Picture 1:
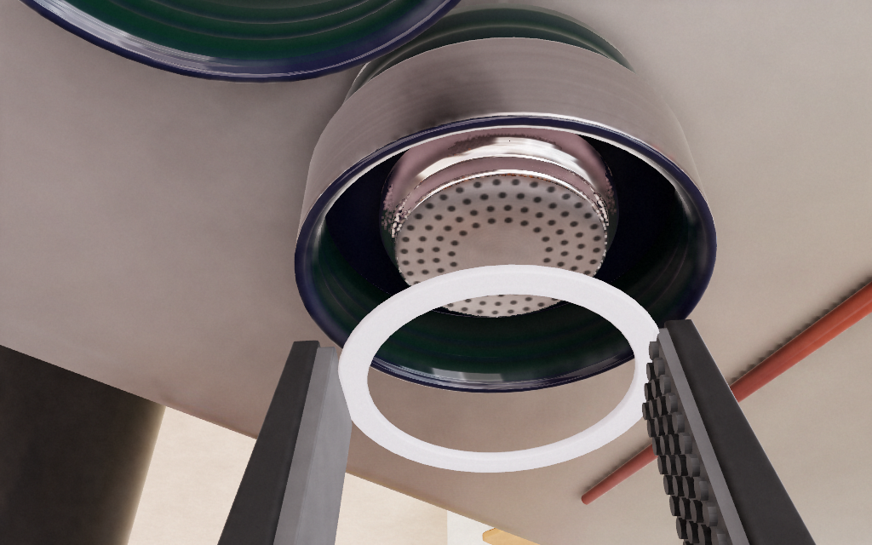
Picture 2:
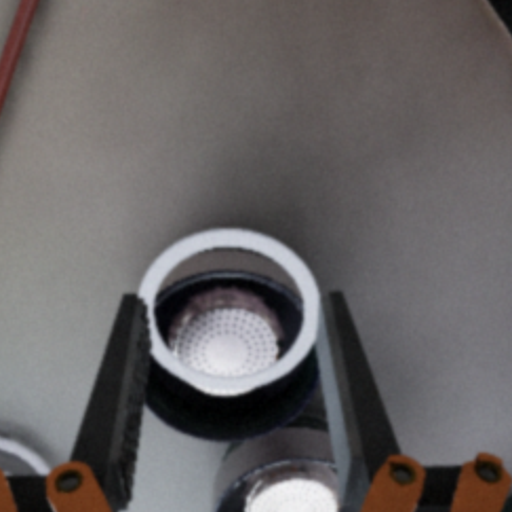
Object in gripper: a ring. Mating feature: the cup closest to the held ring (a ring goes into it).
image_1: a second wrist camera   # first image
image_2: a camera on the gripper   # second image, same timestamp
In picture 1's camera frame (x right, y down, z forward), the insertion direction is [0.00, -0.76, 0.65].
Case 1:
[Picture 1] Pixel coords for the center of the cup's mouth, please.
(502, 285)
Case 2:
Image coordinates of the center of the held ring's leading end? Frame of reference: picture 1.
(500, 379)
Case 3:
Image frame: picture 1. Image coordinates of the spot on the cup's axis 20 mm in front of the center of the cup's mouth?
(509, 390)
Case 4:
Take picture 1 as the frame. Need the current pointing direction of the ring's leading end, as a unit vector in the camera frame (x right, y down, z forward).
[-0.02, -0.70, 0.71]
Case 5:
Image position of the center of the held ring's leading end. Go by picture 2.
(229, 313)
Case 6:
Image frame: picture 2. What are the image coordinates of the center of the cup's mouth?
(226, 362)
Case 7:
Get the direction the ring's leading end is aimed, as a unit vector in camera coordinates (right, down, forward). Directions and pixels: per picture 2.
[-0.02, -0.50, 0.87]
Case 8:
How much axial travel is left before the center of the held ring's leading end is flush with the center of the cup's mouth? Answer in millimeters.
4.9 mm
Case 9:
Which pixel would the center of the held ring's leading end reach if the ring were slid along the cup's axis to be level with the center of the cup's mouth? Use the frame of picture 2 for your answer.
(229, 307)
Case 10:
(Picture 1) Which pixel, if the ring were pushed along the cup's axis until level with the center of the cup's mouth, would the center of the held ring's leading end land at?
(498, 357)
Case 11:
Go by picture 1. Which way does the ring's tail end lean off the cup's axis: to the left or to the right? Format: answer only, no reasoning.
Right
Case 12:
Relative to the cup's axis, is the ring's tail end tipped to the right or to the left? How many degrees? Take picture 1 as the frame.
1.6° right
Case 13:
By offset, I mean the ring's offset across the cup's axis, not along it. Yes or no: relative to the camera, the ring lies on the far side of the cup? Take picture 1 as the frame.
Yes
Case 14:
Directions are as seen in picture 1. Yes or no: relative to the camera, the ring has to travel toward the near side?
Yes
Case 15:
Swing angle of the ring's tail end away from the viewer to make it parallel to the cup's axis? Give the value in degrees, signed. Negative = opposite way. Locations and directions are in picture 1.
4.5
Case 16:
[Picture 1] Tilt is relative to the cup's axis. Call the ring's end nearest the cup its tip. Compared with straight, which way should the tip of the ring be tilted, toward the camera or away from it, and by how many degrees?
Toward the camera, 4.5°
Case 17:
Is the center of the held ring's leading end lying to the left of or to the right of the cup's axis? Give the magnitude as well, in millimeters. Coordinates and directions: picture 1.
1.5 mm left
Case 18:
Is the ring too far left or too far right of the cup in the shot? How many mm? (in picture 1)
Left, 1.5 mm
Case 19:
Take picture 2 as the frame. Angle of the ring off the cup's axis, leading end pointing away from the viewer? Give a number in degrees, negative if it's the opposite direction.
-4.6
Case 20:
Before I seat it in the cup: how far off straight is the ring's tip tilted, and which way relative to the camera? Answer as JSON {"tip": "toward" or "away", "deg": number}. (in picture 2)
{"tip": "toward", "deg": 4.6}
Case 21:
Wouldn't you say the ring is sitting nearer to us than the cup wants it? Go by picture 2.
Yes
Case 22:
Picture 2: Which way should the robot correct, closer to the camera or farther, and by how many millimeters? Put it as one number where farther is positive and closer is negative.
+20.9 mm
